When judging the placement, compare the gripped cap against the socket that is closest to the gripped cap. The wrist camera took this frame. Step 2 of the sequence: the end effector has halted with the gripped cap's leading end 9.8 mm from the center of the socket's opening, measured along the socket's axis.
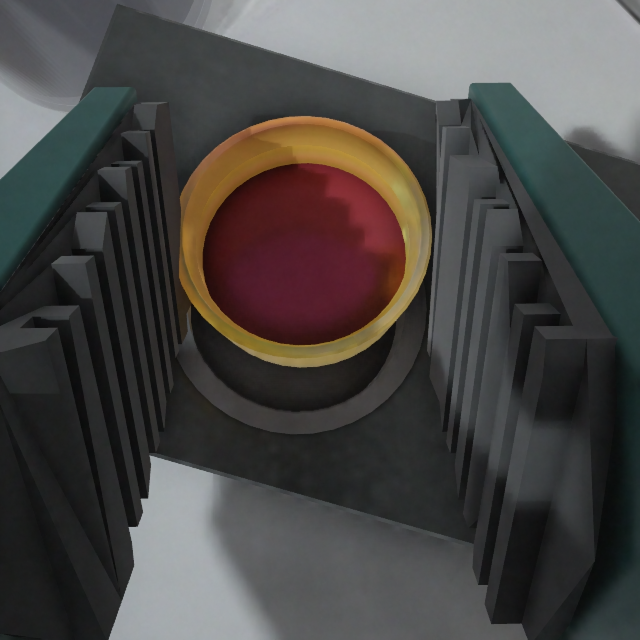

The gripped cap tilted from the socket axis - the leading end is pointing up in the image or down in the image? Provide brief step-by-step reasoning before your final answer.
Leading end at (304, 264)
10 mm back along its center line: (301, 231)
If it were straight, that would be at (311, 237)
The difference has a component of 6.5 px up in the image
At about 9.26 px/mm, that's 6.5 / 9.26 = 0.7 mm
Its rear end leans asin(0.7 / 10) = 4° that way, so its leading end points down in the image
=> Down
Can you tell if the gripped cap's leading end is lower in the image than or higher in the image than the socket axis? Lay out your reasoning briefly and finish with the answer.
Leading end at (304, 264), socket at (297, 302)
Gap along the axis ≈ 9.8 mm
Pushed straight in, it lands at (299, 285)
Its miss has a component of 16.9 px up in the image
Scale that way ≈ 7.58 px/mm
Offset = 16.9 / 7.58 = 2.2 mm
=> Higher
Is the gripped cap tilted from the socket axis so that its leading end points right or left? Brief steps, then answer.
Leading end at (304, 264)
10 mm back along its center line: (301, 231)
If it were straight, that would be at (311, 237)
The difference has a component of 10.1 px left
At about 9.66 px/mm, that's 10.1 / 9.66 = 1.0 mm
Its rear end leans asin(1.0 / 10) = 6° that way, so its leading end points right
=> Right
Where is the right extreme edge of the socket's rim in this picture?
(405, 304)
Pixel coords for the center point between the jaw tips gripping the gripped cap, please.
(305, 204)
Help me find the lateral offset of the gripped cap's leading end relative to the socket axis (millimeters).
2.2 mm
